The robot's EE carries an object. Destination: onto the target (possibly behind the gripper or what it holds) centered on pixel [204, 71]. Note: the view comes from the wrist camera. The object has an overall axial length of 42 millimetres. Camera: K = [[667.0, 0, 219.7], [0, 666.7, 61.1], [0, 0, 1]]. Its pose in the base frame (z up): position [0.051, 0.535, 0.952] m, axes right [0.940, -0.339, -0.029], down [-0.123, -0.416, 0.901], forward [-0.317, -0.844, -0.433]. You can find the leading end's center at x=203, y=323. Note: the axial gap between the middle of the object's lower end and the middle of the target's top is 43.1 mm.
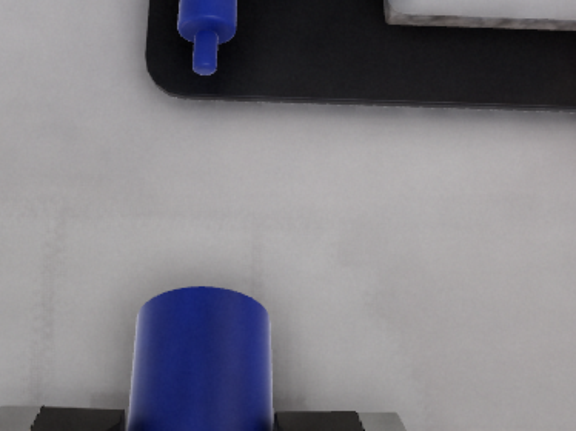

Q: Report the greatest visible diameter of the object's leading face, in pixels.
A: 134 px
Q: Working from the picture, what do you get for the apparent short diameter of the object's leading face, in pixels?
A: 69 px
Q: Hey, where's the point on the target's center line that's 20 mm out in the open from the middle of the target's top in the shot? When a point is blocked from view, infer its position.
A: x=199, y=179
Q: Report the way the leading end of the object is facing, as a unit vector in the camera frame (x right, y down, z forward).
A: [0.01, -0.64, 0.77]
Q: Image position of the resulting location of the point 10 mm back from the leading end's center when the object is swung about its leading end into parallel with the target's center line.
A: x=200, y=402
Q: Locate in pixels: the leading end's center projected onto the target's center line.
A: x=193, y=327
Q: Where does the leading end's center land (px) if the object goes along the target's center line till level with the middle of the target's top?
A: x=213, y=51
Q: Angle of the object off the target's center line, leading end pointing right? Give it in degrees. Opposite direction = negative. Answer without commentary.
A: 0
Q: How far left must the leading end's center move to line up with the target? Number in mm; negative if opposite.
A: 1.5
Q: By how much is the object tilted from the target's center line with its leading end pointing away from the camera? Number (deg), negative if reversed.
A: 24
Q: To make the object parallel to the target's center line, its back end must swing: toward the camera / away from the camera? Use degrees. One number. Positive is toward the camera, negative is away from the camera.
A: -24
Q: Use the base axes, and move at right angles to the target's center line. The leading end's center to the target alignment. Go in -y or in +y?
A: -y
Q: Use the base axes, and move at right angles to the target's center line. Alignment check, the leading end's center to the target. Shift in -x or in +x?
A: -x
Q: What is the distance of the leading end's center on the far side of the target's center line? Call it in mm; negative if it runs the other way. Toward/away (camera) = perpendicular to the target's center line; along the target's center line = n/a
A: -8.3
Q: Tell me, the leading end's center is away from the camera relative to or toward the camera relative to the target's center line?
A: Toward
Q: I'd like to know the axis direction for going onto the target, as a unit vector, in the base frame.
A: [0.00, 0.00, -1.00]
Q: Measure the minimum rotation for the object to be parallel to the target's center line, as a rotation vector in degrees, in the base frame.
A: [23, -9, 0]
